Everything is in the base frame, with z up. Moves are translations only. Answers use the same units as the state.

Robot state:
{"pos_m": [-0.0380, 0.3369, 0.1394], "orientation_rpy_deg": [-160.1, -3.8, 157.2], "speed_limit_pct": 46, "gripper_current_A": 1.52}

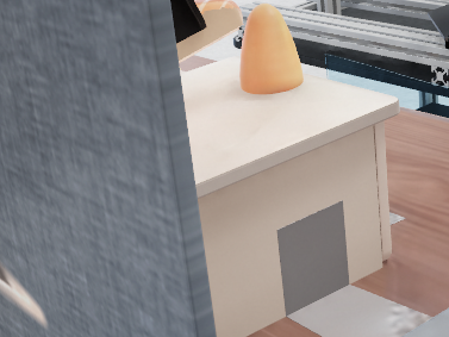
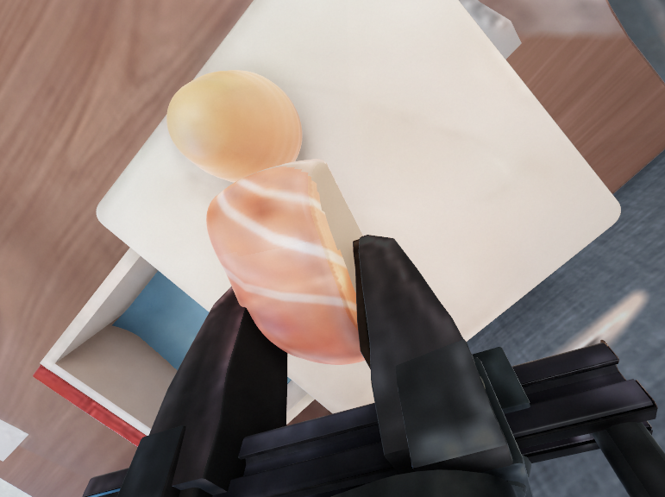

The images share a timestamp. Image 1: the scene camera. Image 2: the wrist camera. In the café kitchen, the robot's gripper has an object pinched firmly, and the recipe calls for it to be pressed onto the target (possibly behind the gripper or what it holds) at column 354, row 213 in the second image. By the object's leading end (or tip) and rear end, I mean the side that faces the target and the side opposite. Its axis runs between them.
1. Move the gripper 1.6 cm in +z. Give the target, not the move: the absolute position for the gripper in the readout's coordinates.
[-0.0380, 0.3369, 0.1554]
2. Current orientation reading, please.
[-160.1, -3.8, 157.2]
